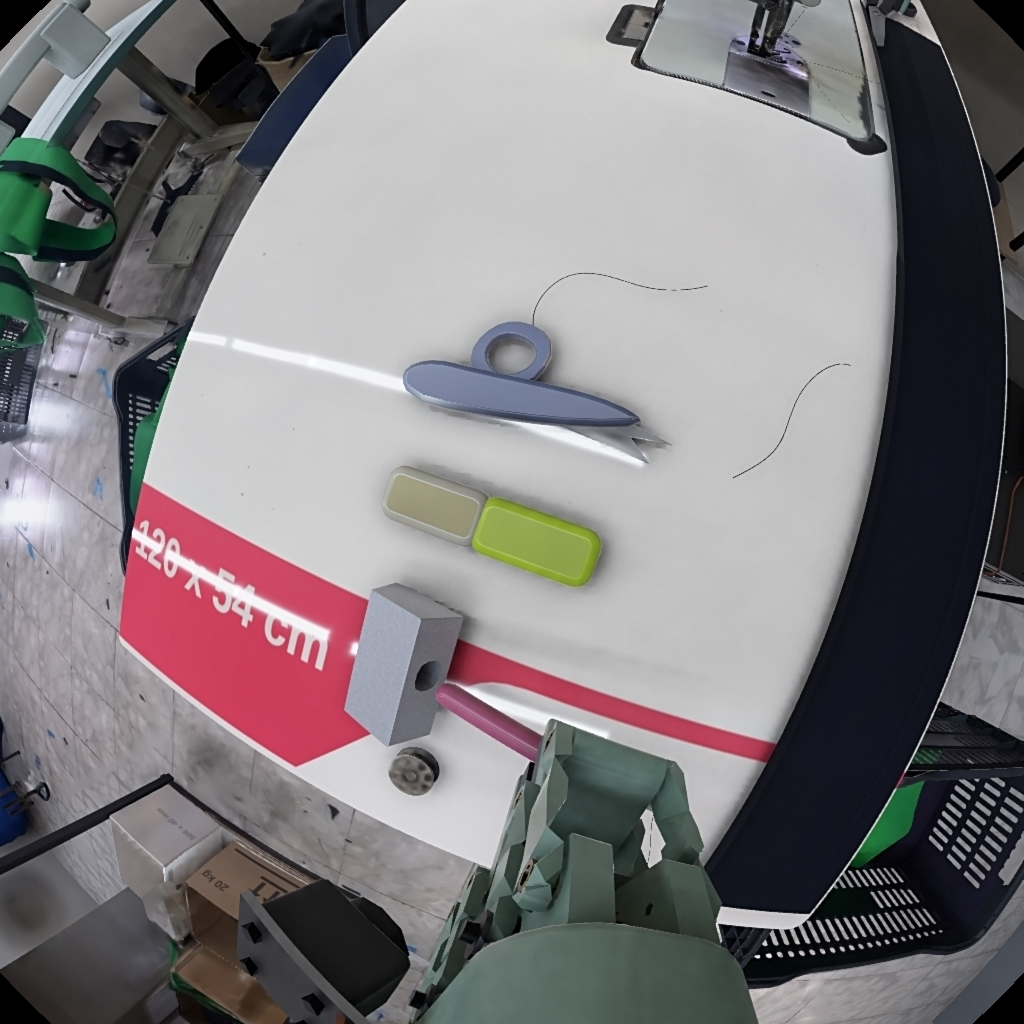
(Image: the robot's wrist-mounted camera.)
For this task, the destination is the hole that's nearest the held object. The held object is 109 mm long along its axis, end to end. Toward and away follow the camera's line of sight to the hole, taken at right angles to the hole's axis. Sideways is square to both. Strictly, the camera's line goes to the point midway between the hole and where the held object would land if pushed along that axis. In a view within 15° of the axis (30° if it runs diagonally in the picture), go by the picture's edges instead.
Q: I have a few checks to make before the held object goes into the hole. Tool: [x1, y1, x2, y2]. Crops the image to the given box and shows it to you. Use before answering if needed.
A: [330, 560, 500, 730]
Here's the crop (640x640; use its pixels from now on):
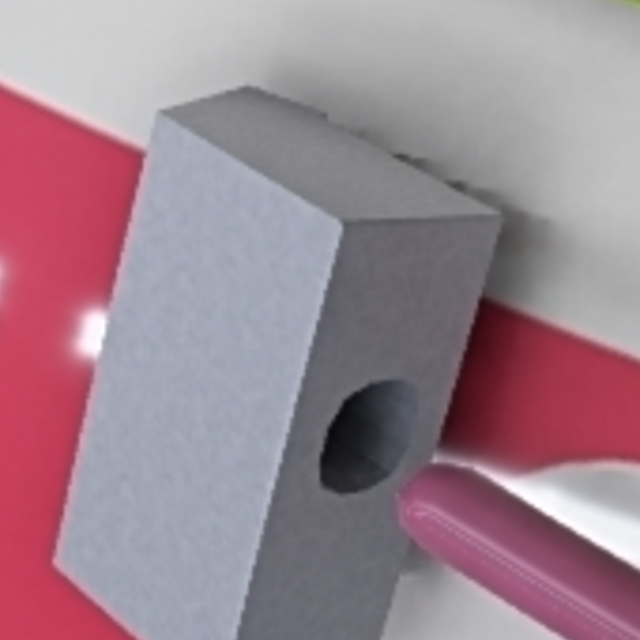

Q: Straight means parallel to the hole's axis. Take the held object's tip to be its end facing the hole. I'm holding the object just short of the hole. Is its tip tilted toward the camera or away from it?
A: Toward the camera.

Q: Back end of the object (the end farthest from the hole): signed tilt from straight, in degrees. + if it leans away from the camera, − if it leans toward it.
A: 8.2°

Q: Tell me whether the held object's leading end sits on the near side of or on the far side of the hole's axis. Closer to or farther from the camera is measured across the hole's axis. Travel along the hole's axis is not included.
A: Near side
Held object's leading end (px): (410, 482)
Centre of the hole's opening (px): (369, 437)
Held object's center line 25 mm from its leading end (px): (593, 598)
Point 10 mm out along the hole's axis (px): (429, 476)
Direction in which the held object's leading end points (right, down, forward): [-0.82, -0.33, 0.46]
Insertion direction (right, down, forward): [-0.78, -0.25, 0.57]
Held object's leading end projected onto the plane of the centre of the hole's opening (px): (328, 428)
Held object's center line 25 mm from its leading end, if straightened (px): (582, 591)
